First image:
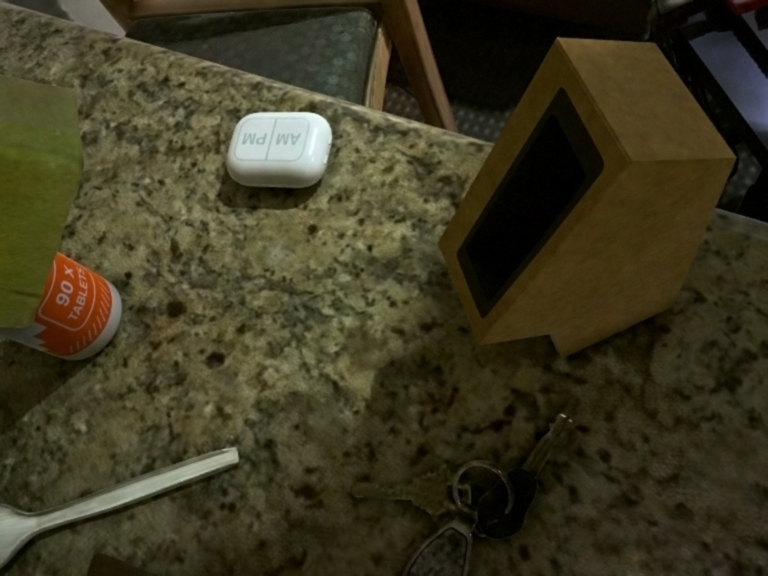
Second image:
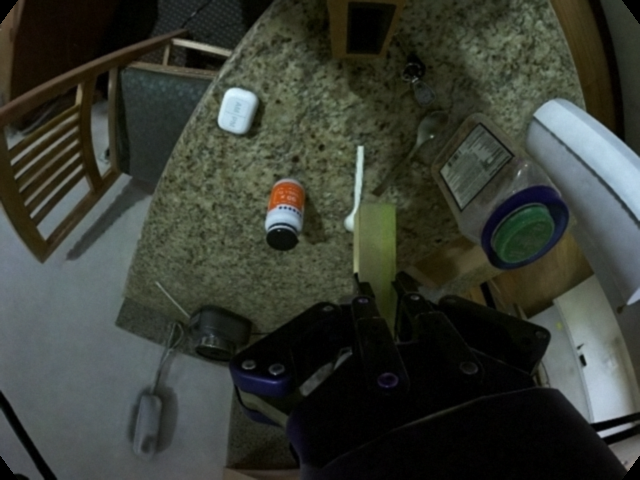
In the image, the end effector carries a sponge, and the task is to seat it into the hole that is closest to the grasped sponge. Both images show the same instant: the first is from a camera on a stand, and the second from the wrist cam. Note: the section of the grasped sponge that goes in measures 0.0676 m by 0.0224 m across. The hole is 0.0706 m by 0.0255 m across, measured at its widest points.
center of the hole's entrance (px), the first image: (517, 218)
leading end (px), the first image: (55, 222)
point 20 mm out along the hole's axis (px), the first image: (465, 221)
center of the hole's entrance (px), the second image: (367, 32)
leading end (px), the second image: (371, 209)
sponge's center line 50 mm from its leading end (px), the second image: (371, 280)
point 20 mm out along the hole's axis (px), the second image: (368, 54)
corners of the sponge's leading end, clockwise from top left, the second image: (359, 201), (396, 201), (379, 214), (353, 214)
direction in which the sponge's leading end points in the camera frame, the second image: [-0.01, -1.00, 0.02]
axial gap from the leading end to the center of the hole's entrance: 138 mm
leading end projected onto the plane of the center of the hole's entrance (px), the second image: (366, 26)
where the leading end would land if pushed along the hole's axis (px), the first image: (528, 196)

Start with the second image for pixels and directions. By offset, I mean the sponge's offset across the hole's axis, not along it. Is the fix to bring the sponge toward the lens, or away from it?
Away from the lens, 10 mm.

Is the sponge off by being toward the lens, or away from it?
Toward the lens, 10 mm.

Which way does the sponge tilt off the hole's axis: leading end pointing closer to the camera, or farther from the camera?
farther

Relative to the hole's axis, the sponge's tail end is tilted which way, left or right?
right

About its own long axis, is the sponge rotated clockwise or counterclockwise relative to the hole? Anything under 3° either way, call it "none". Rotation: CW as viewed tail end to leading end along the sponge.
none

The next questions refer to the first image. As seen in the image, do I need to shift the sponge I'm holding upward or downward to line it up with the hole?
downward

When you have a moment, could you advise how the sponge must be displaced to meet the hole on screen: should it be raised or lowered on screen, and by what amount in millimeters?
Lowered, 7 mm
